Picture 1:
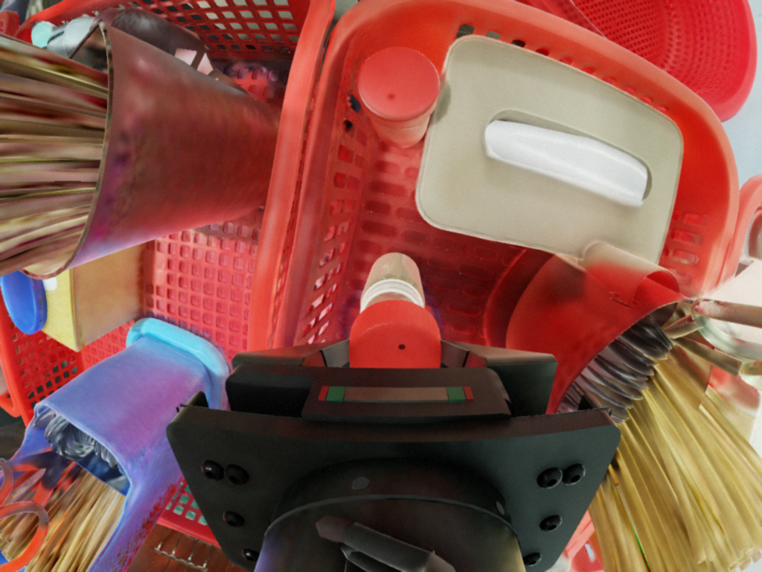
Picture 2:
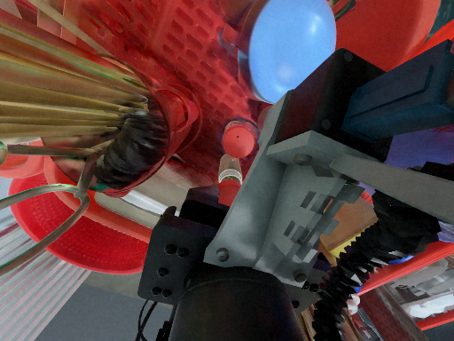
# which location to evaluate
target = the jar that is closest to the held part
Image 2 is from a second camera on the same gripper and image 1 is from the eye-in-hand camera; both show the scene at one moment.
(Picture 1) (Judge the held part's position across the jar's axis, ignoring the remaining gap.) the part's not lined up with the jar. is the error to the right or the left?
to the right
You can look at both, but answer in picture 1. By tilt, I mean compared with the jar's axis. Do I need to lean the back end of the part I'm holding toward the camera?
Yes.
